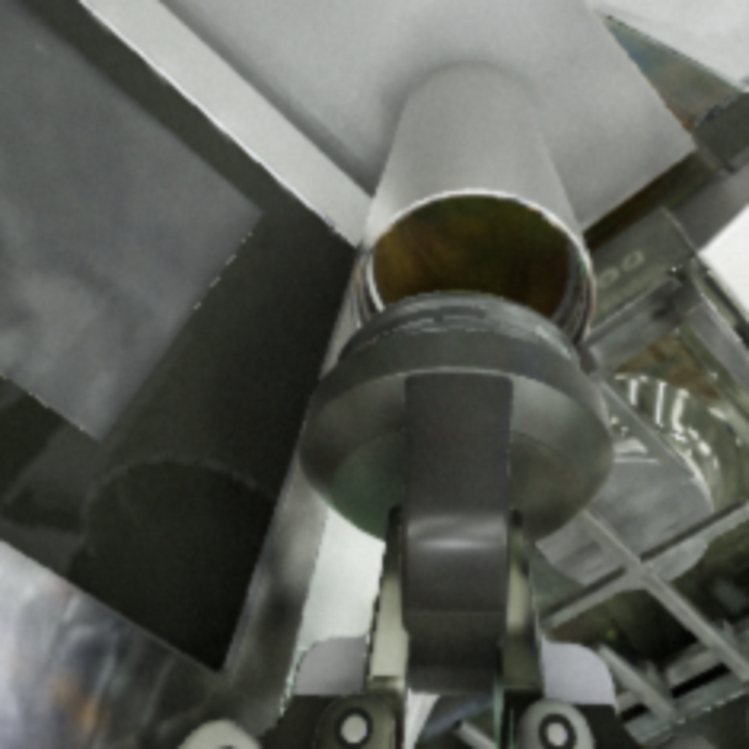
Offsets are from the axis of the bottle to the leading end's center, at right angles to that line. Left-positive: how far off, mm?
4.6 mm

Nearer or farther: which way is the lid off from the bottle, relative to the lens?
Farther

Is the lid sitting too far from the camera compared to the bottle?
Yes

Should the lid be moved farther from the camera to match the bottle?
No

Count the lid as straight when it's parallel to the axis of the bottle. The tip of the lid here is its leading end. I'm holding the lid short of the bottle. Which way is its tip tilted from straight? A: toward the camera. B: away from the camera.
A

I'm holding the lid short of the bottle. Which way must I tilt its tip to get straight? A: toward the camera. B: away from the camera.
B
